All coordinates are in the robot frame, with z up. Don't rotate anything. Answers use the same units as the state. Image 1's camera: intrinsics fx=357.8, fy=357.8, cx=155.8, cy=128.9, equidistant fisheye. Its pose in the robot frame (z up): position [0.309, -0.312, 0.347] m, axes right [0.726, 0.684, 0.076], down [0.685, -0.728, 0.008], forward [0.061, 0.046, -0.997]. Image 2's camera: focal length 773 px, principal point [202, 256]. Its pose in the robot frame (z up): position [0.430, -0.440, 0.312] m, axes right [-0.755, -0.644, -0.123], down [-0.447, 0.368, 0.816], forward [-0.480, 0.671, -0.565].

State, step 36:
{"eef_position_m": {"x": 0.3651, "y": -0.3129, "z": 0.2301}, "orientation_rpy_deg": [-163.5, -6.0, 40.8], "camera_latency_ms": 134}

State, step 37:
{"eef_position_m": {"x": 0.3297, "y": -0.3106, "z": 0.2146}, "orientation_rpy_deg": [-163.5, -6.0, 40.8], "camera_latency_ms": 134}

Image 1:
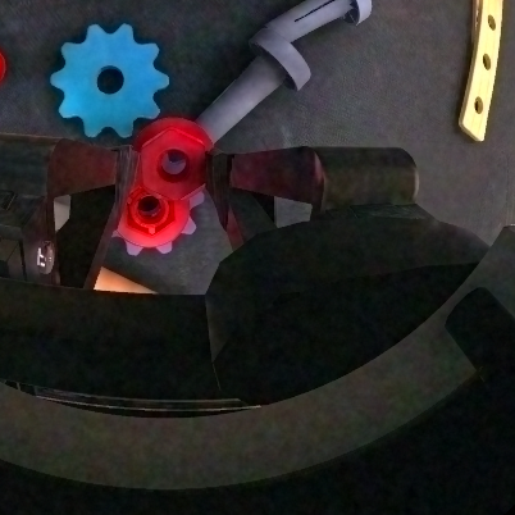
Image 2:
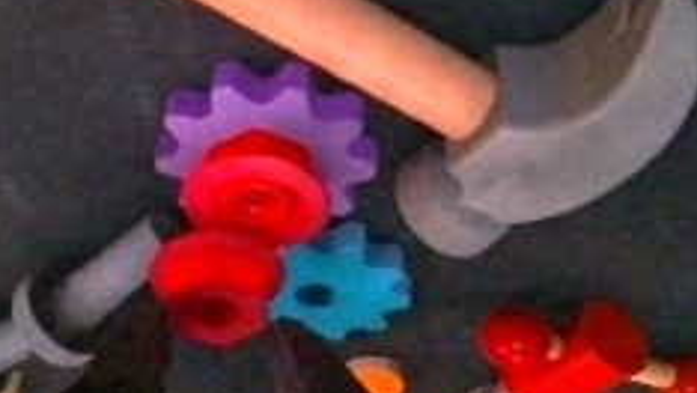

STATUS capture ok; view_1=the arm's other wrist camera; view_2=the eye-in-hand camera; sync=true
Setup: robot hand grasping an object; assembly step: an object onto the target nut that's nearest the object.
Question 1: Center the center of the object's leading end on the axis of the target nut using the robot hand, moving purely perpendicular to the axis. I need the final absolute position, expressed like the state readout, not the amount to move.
{"x": 0.3379, "y": -0.3327, "z": 0.2146}
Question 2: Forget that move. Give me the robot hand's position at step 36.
{"x": 0.3651, "y": -0.3129, "z": 0.2301}
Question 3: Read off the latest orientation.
[-163.5, -6.0, 40.8]
